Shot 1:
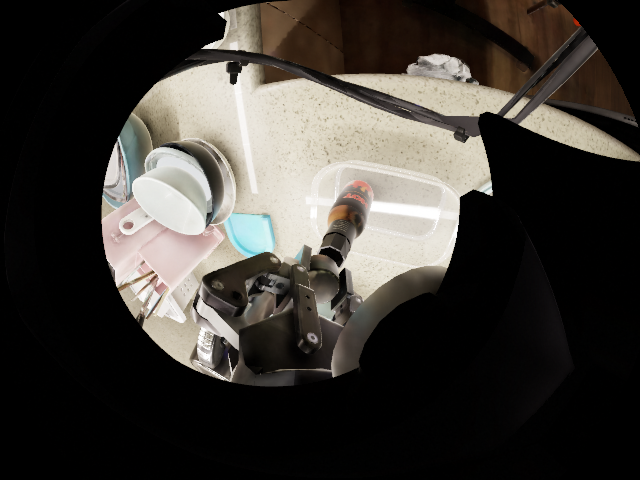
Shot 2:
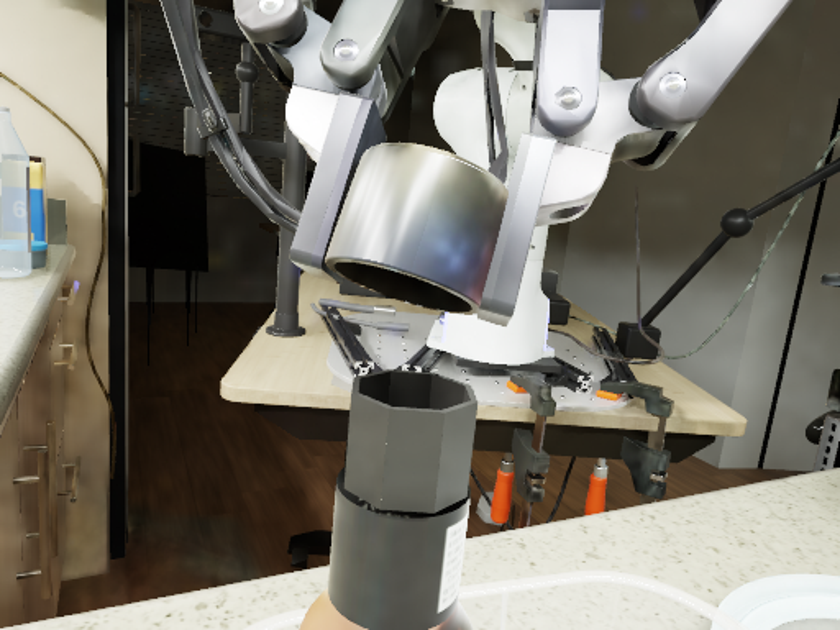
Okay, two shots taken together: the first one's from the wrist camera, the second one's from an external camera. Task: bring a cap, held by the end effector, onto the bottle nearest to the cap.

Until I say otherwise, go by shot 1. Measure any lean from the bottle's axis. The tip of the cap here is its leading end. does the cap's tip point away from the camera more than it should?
yes
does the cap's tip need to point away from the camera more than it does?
no
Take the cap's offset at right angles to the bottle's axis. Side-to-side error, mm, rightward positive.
-4.4 mm
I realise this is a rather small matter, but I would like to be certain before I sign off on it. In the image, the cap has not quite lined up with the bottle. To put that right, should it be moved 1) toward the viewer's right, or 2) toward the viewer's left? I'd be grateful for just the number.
1
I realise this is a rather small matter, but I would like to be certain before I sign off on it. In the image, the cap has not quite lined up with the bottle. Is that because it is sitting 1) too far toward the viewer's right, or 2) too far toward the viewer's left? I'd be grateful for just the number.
2
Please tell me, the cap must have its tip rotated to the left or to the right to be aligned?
To the right.
